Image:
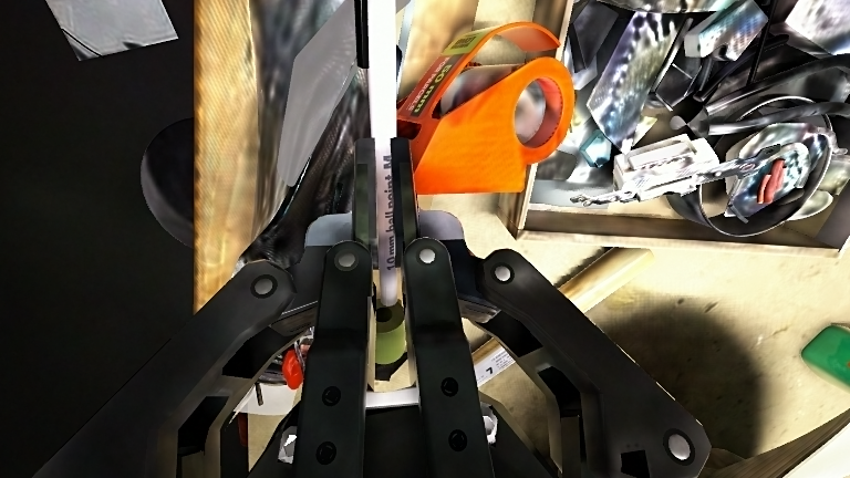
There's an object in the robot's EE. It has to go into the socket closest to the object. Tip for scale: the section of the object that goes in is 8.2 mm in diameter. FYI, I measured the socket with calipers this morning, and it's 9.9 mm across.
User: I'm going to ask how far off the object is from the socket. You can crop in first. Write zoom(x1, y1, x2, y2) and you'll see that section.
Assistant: zoom(340, 260, 460, 380)
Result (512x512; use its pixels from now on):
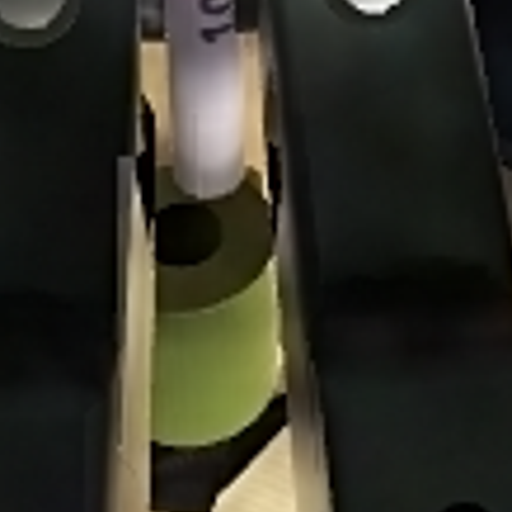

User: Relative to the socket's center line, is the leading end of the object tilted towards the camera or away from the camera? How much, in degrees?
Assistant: 2 degrees away

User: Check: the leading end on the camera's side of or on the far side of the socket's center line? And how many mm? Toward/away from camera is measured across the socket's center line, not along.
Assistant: 3.5 mm to the camera's side

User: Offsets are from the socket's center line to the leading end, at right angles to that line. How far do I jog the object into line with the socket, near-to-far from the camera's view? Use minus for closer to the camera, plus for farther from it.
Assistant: +3.5 mm

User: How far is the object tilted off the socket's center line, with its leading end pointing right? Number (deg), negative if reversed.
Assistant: -1

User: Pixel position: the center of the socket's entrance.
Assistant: [183, 234]

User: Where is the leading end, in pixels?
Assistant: [209, 171]

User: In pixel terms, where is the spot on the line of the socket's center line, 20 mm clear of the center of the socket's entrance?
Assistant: [174, 115]

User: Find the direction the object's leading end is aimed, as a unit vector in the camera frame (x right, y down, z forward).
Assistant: [-0.05, 0.78, 0.63]

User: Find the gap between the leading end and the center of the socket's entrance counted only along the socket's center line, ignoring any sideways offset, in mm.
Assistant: 14.2

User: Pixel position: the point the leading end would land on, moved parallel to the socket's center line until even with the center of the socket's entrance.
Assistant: [213, 254]

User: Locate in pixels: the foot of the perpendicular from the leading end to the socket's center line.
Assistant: [177, 151]
